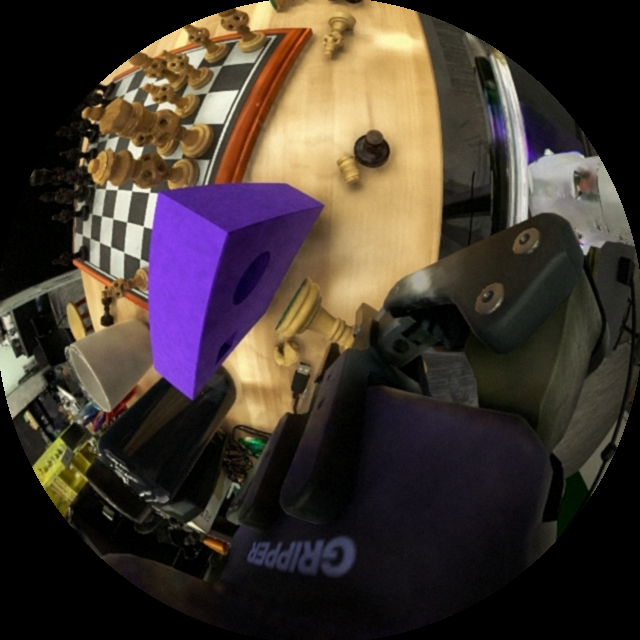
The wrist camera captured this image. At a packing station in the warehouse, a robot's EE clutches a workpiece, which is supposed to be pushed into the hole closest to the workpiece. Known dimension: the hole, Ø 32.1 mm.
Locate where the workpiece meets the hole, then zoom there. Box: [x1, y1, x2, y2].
[190, 200, 380, 390]
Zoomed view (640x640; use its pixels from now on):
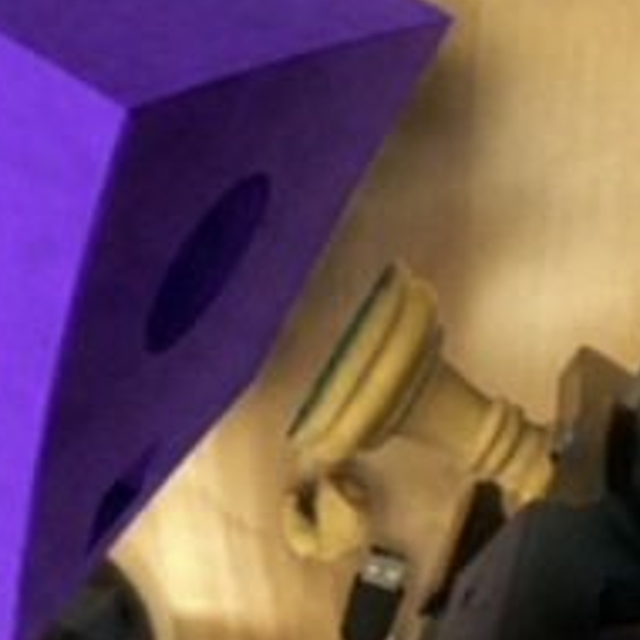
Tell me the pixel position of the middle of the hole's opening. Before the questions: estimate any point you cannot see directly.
(209, 264)
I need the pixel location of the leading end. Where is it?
(337, 349)
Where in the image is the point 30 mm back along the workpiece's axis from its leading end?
(508, 450)
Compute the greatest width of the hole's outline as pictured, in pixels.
216 px
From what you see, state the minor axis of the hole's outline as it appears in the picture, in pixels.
57 px
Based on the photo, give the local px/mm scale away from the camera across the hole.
1.7
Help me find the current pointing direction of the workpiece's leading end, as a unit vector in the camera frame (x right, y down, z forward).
[-0.85, -0.50, -0.17]
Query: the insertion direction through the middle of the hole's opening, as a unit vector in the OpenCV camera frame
[-0.83, -0.55, -0.09]
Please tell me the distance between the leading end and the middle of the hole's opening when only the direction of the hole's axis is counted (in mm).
23.2 mm
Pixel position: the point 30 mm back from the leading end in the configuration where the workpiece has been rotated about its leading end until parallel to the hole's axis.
(507, 460)
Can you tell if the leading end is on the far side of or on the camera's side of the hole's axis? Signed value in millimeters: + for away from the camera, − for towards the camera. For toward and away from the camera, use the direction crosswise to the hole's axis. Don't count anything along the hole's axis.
0.2
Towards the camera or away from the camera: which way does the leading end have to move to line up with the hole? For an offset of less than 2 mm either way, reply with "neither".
neither
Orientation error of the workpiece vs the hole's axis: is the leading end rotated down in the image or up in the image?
Down
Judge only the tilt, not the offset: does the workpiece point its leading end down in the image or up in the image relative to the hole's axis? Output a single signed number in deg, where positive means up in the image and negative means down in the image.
-3
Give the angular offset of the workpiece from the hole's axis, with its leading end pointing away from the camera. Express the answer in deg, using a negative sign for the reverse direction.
-5
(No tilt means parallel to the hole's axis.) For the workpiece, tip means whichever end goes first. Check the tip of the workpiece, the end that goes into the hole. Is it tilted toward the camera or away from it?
Toward the camera
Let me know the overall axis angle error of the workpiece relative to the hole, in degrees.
5 deg
